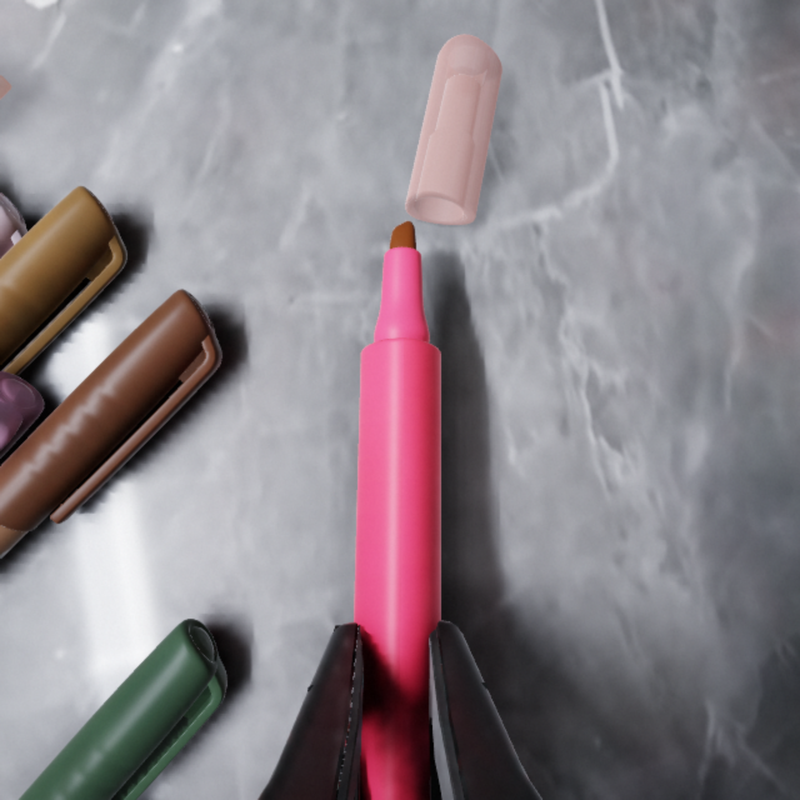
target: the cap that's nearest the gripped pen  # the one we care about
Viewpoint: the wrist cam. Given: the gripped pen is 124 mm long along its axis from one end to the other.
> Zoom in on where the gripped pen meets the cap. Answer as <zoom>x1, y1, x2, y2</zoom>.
<zoom>250, 100, 510, 360</zoom>
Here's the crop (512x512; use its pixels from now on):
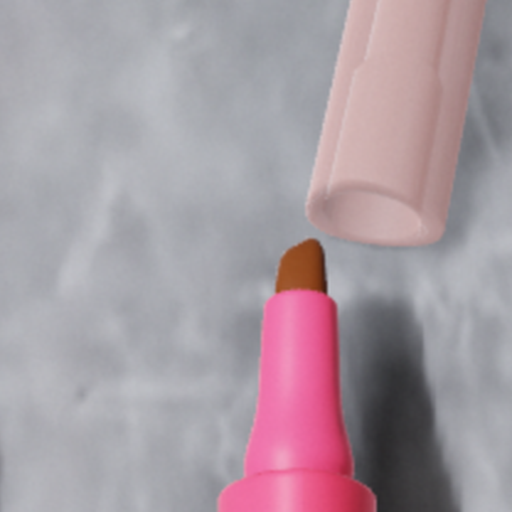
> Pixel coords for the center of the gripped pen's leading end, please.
[306, 237]
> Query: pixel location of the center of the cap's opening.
[371, 217]
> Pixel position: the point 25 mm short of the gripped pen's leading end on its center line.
[303, 477]
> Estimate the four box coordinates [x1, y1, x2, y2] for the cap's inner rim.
[324, 193, 419, 239]
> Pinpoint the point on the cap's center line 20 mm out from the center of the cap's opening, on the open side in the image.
[336, 392]
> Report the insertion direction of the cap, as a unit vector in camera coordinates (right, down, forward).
[0.20, -0.98, 0.09]
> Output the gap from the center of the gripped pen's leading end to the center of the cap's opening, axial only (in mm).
7.6 mm
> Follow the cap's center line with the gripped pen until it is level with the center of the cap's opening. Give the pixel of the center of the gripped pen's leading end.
[320, 166]
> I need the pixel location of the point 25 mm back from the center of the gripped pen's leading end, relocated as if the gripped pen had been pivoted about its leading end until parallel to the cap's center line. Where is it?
[256, 477]
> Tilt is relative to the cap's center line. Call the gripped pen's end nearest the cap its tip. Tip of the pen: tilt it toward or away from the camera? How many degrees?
Toward, 5.3°
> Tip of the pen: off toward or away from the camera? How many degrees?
Away, 5.3°
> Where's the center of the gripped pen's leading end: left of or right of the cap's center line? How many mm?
Left, 6.3 mm
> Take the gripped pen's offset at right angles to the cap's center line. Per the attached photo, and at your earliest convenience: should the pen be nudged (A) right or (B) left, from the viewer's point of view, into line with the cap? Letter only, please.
A
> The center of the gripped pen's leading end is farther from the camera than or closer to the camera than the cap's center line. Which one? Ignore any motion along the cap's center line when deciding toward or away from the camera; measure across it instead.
Closer
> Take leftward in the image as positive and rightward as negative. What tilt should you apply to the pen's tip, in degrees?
-10.3°
